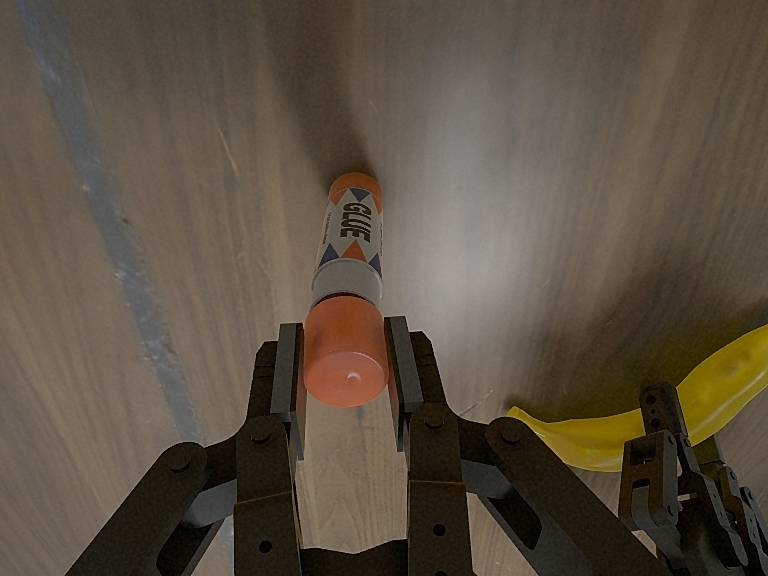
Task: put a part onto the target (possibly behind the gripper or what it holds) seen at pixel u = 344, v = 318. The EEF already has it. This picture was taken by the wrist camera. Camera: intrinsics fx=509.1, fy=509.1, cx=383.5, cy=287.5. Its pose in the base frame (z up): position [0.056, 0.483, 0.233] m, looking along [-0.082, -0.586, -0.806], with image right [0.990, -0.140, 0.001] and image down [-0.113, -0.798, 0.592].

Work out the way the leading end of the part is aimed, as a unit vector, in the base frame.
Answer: [-0.09, 0.02, -1.00]
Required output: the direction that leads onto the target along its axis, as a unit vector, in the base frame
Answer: [0.00, 0.00, -1.00]
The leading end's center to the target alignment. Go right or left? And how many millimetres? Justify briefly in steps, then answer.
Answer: Leading end at [344, 327], target at [344, 318]
Gap along the axis ≈ 4.1 mm
Pushed straight on, it lands at [345, 319]
Its miss has a component of 0.9 px right
Scale that way ≈ 2.86 px/mm
Offset = 0.9 / 2.86 = 0.3 mm
Final answer: Left, 0.3 mm
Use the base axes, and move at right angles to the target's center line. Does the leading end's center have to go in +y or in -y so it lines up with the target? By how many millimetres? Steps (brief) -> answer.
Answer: Move right ≈ -0.3 mm, along [0.97, -0.26, 0.00]
Move away from the camera ≈ -0.4 mm, along [-0.26, -0.97, 0.00]
y: -0.3 × -0.26 + -0.4 × -0.97 = 0.5 mm
Final answer: +y, 0.5 mm
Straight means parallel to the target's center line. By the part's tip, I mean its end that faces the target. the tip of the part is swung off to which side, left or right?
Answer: left
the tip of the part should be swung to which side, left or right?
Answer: right
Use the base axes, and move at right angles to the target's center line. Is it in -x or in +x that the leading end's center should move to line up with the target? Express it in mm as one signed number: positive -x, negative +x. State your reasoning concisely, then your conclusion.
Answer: Move right ≈ -0.3 mm, along [0.97, -0.26, 0.00]
Move away from the camera ≈ -0.4 mm, along [-0.26, -0.97, 0.00]
x: -0.3 × 0.97 + -0.4 × -0.26 = -0.2 mm
Final answer: 0.2
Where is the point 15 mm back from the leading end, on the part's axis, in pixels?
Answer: [345, 357]
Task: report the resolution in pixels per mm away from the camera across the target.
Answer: 2.2
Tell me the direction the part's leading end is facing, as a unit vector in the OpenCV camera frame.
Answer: [-0.09, -0.59, 0.80]
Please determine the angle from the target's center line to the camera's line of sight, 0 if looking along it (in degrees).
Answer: 40°
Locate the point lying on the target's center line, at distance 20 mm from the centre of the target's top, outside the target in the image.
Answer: [340, 358]
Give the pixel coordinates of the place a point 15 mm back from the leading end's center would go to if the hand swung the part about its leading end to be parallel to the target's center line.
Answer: [341, 357]
